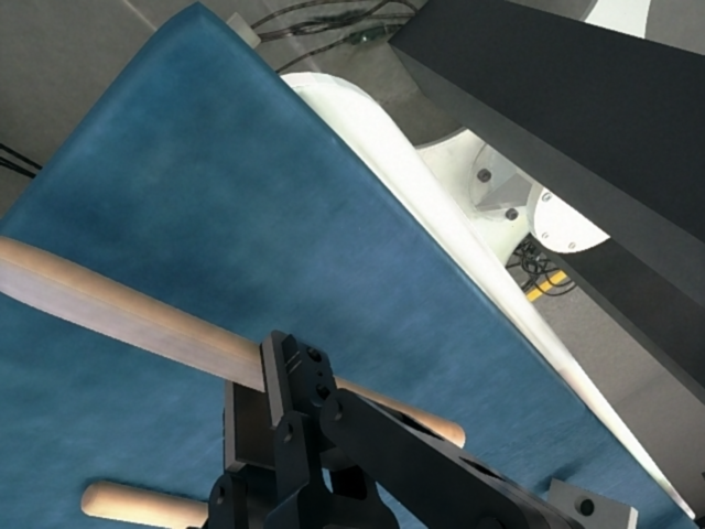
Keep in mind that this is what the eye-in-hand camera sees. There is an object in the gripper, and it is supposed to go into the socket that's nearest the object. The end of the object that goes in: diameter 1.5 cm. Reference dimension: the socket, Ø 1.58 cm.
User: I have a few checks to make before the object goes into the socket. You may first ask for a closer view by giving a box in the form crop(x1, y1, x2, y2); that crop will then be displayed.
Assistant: crop(410, 299, 640, 529)
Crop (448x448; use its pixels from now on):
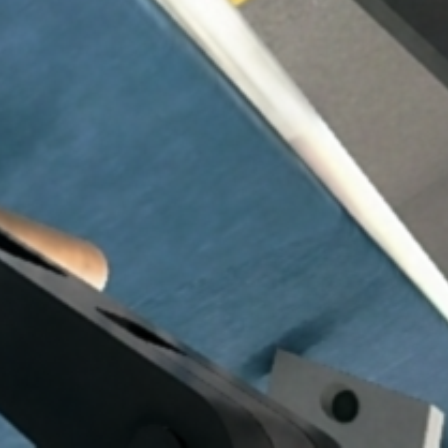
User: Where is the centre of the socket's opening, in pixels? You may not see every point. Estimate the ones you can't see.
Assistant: [339, 402]
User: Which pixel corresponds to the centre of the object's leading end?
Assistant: [90, 273]
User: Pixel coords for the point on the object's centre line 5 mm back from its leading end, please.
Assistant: [79, 269]
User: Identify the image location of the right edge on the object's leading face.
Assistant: [110, 268]
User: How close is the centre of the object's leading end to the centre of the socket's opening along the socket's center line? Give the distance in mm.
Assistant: Hard to tell when looking along the axis: about 212 to 261 mm. A side view would help.
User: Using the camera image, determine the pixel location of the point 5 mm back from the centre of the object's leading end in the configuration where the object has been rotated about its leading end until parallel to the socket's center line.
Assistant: [81, 268]
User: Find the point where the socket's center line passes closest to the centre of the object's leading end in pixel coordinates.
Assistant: [98, 255]
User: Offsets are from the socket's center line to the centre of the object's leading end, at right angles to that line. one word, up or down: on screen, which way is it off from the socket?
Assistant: down
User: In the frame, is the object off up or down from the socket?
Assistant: down
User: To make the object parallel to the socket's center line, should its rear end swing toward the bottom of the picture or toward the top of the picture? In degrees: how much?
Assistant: 0°
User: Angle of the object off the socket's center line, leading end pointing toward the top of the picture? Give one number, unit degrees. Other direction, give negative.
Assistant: 0
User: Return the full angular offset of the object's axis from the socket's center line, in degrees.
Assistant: 8°
